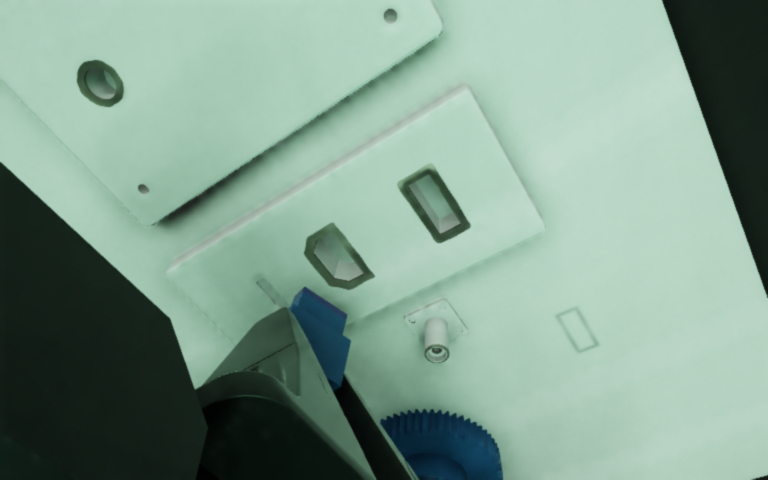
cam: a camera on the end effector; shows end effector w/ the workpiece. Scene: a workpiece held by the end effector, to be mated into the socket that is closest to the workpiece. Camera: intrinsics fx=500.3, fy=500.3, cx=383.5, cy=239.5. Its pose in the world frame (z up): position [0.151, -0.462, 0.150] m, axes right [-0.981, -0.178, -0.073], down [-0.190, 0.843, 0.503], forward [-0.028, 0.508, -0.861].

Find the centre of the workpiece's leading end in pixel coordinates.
[319, 307]

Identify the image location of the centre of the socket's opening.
[335, 260]

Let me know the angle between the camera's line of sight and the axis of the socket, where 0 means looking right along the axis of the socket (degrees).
34

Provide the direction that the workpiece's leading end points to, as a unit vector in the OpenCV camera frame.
[0.12, -0.60, 0.79]

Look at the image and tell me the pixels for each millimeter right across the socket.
3.1

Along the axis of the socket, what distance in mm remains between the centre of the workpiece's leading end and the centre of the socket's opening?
12 mm

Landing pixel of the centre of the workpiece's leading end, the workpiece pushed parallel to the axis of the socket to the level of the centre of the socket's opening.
[326, 284]

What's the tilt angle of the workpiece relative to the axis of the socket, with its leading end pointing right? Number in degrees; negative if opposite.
+1

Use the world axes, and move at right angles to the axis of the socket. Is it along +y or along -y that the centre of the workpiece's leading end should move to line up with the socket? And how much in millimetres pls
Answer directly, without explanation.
10 mm -y

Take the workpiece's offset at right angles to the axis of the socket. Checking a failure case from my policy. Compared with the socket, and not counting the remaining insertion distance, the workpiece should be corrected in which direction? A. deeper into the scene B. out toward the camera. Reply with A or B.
B

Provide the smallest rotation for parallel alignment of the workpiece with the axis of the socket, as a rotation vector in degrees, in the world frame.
[7, -1, 0]

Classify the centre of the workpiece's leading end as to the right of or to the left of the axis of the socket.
left

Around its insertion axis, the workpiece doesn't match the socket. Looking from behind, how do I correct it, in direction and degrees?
Clockwise by 18°

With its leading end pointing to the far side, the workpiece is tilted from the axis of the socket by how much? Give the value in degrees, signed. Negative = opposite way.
-7

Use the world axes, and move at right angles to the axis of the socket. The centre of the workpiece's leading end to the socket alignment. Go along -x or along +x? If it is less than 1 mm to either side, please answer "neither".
-x

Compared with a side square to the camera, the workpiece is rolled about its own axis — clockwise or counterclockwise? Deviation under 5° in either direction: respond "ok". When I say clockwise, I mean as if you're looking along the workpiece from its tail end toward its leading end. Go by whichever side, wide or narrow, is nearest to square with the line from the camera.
clockwise
